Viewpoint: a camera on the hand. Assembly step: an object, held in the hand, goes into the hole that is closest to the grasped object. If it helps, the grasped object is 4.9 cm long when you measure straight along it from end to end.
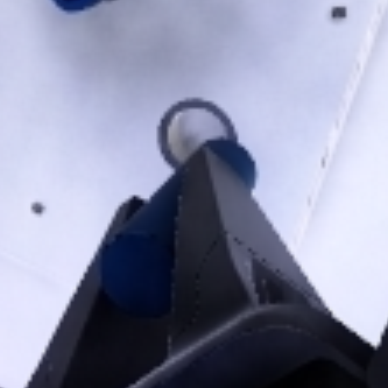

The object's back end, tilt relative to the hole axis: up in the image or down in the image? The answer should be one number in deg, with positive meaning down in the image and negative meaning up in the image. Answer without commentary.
1

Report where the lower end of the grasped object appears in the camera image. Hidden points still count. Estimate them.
(223, 171)

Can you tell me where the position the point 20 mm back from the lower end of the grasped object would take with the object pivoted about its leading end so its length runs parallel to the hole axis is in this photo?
(195, 204)

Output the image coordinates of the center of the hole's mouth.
(197, 140)

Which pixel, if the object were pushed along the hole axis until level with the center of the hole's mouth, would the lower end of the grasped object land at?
(250, 138)

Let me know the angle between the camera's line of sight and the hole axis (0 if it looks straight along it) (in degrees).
26°
